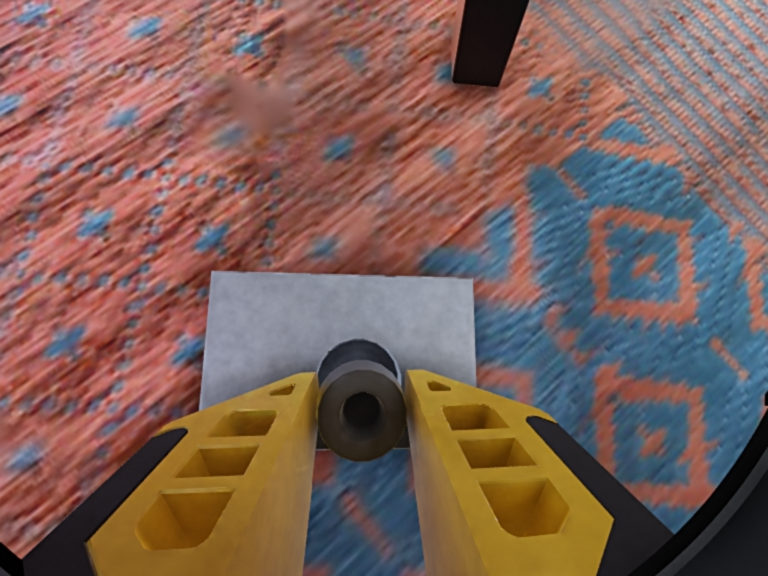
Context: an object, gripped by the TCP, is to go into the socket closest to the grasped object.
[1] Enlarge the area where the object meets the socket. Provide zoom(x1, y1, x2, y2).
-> zoom(210, 290, 450, 530)
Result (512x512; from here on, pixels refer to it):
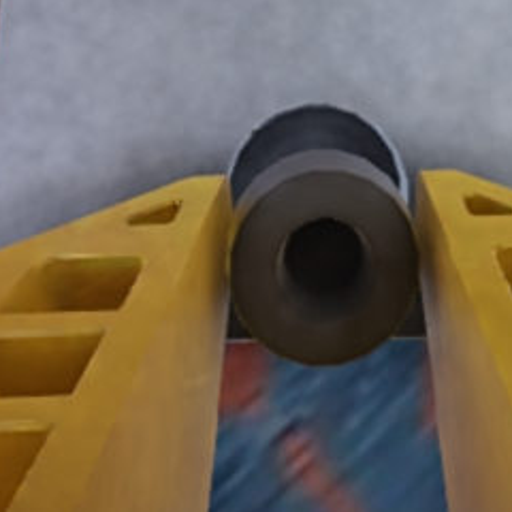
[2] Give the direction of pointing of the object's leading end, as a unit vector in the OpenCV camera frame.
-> [-0.11, 0.09, 0.99]
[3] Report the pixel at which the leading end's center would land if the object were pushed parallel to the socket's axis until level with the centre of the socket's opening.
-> [320, 239]
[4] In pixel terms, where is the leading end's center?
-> [321, 242]
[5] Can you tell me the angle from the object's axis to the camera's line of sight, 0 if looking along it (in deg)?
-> 13°
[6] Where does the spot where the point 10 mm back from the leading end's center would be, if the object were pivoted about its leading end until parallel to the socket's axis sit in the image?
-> [323, 255]
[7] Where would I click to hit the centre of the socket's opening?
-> [316, 196]
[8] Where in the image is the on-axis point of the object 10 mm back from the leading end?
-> [324, 261]
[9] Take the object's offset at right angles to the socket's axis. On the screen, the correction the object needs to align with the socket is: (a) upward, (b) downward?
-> (a) upward
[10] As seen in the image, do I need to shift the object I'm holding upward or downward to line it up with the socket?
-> upward
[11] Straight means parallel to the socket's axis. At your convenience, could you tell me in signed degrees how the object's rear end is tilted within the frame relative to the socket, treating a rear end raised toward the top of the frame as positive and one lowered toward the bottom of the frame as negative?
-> -4°
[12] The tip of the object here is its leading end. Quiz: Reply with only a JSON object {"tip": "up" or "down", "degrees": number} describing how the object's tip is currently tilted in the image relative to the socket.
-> {"tip": "up", "degrees": 4}
